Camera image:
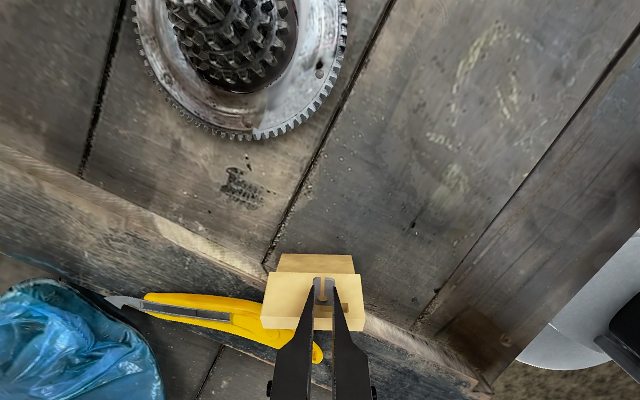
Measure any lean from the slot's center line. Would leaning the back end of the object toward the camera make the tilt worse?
No

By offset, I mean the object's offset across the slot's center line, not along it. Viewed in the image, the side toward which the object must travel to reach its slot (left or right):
Right
